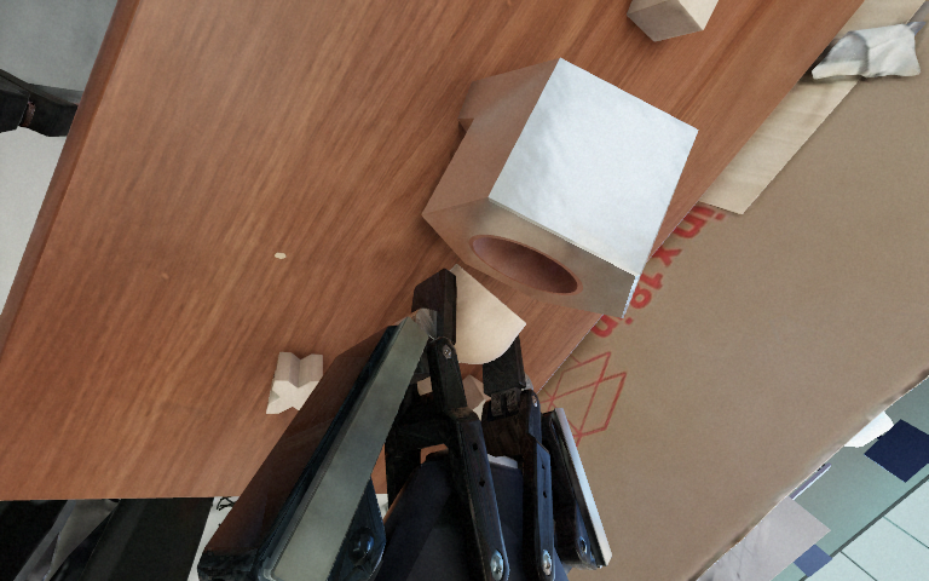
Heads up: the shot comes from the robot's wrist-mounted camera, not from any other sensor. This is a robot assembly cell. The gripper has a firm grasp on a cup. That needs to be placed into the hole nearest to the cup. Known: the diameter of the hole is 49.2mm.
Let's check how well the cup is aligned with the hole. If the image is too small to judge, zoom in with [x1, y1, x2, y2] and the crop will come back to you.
[380, 180, 630, 430]
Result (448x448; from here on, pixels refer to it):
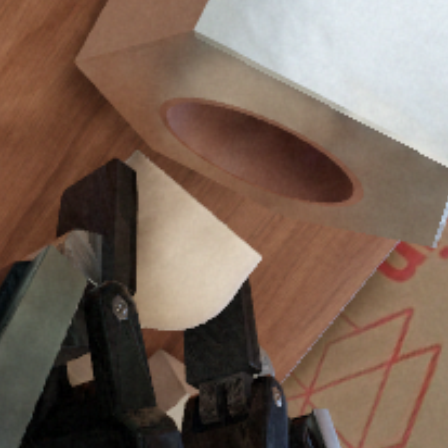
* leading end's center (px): (199, 202)
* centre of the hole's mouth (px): (255, 156)
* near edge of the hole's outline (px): (274, 125)
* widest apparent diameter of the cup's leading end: 166 px
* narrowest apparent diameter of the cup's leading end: 2 px
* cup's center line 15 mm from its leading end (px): (164, 242)
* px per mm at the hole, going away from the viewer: 1.2
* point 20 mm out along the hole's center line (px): (221, 228)
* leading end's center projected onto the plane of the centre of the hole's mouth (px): (219, 161)
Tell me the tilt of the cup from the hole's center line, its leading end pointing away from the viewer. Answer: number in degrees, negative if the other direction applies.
-10.1
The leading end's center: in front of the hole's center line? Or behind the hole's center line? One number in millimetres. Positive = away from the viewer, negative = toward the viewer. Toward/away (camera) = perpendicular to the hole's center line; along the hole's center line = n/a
18.6
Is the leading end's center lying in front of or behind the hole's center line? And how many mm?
18.6 mm behind
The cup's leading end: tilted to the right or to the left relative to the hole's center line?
right
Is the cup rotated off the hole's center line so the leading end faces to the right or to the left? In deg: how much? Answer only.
15.1° right
